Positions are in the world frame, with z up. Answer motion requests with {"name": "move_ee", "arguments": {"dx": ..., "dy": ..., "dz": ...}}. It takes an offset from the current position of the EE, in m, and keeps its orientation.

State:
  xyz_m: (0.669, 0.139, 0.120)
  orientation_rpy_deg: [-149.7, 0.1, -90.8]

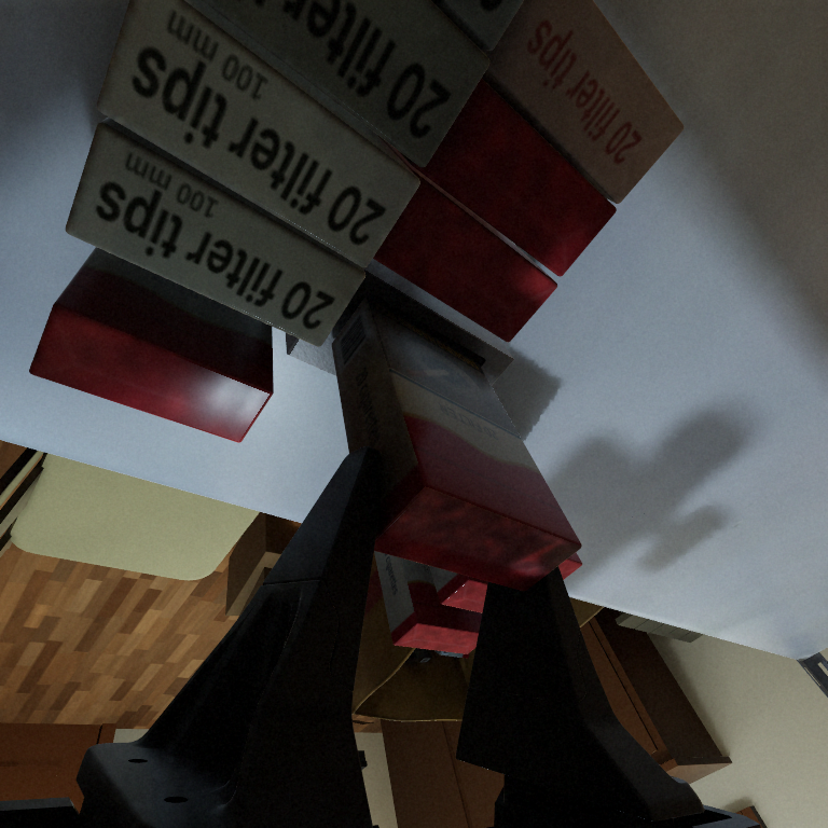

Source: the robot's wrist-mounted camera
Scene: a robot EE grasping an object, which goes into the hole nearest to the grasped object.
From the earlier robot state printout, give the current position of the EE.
(0.669, 0.139, 0.120)
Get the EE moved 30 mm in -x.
{"name": "move_ee", "arguments": {"dx": -0.030, "dy": 0.000, "dz": 0.000}}
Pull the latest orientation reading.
[-149.7, 0.1, -90.8]
